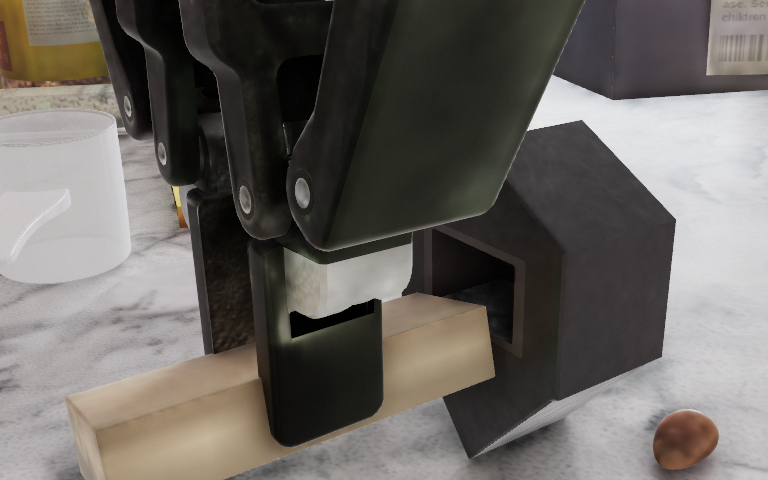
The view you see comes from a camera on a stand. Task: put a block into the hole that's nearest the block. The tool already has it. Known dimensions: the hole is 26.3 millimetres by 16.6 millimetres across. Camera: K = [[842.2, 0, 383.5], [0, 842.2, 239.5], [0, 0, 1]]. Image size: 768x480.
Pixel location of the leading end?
x=454, y=332
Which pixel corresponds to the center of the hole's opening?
x=470, y=283
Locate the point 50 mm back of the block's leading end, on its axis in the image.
x=230, y=407
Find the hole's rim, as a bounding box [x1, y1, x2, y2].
[431, 227, 514, 344]
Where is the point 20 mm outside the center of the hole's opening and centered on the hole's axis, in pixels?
x=388, y=309
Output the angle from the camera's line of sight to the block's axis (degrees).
57.1°
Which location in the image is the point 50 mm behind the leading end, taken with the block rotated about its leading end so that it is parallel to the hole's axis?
x=231, y=408
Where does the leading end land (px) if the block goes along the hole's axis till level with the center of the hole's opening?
x=465, y=328
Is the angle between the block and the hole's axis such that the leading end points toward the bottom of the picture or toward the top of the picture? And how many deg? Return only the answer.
down, 0.3°
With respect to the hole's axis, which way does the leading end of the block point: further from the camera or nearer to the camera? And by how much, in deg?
nearer, 0.3°
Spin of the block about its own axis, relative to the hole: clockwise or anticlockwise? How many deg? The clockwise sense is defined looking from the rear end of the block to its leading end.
anticlockwise, 13.7°
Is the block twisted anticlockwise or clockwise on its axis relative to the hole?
anticlockwise
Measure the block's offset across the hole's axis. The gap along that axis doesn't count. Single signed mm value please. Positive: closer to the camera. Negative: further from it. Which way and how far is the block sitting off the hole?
-7
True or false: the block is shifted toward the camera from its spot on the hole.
False
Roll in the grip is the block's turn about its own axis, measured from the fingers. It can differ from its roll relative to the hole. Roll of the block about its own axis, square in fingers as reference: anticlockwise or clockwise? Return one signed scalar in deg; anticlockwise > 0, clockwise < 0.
12.9
